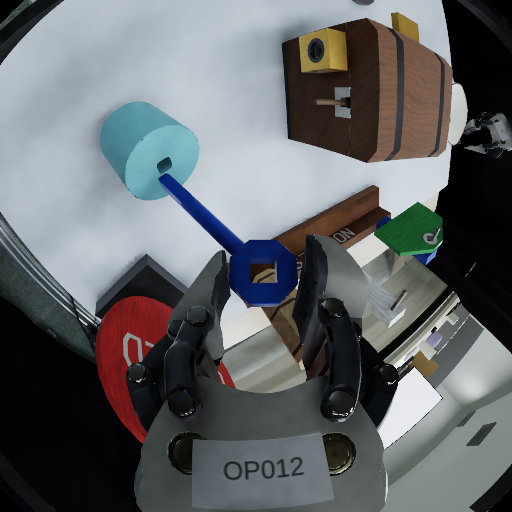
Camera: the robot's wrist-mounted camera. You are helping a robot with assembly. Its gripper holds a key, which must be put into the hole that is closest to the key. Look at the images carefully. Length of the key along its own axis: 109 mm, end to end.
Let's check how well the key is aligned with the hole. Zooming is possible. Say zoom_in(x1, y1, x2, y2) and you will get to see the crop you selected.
zoom_in(140, 130, 240, 230)
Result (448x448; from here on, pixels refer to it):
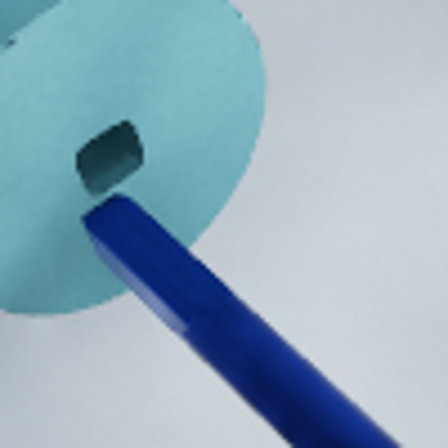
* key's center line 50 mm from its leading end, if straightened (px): [300, 420]
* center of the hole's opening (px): [110, 158]
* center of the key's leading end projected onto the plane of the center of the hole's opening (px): [76, 190]
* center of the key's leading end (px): [102, 217]
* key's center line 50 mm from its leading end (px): [310, 414]
